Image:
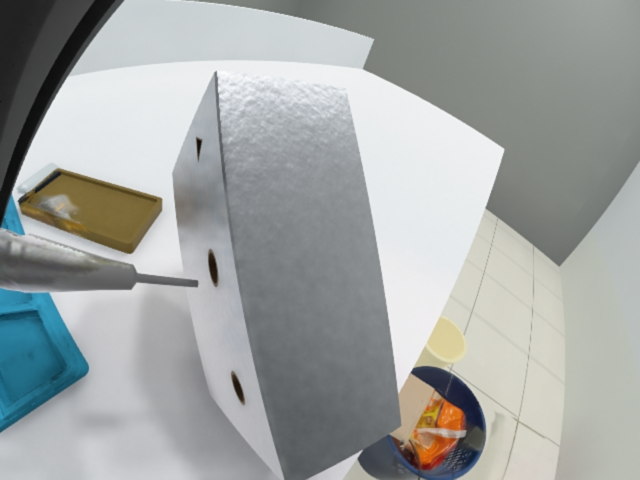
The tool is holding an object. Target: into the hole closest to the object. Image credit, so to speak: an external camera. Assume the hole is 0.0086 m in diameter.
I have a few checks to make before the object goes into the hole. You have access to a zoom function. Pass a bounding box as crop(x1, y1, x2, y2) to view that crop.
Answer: crop(110, 210, 250, 350)
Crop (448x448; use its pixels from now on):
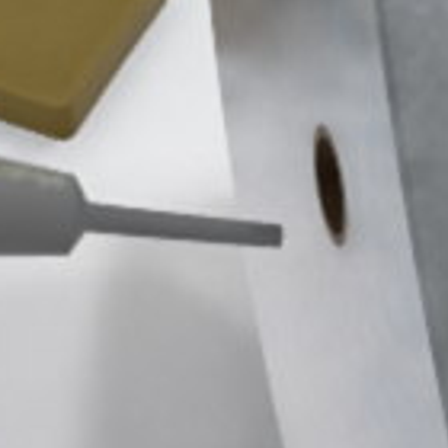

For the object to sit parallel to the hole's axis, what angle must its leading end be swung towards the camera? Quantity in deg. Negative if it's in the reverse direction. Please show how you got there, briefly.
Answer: If it were straight, the object would be seen about 80° from end-on
It's seen about 72° from end-on
Its tail end leans 80 - 72 = 8° closer to the camera, so its leading end points farther from the camera
Final answer: +8

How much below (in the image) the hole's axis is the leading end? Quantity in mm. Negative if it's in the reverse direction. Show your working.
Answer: Leading end at (279, 236), hole at (329, 185)
Gap along the axis ≈ 4.9 mm
Pushed straight in, it lands at (334, 227)
Its miss has a component of 41.5 px down in the image
Scale that way ≈ 11.79 px/mm
Offset = 41.5 / 11.79 = 3.5 mm
Final answer: +3.5

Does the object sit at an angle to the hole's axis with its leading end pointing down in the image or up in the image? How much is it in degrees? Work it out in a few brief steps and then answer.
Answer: Leading end at (279, 236)
20 mm back along its center line: (45, 212)
If it were straight, that would be at (48, 273)
The difference has a component of 61.3 px up in the image
At about 12.82 px/mm, that's 61.3 / 12.82 = 4.8 mm
Its tail end leans asin(4.8 / 20) = 14° that way, so its leading end points down in the image
Final answer: 14 degrees down
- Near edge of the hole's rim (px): (341, 182)
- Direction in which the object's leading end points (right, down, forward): [0.77, 0.14, 0.63]
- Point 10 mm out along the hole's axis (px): (215, 203)
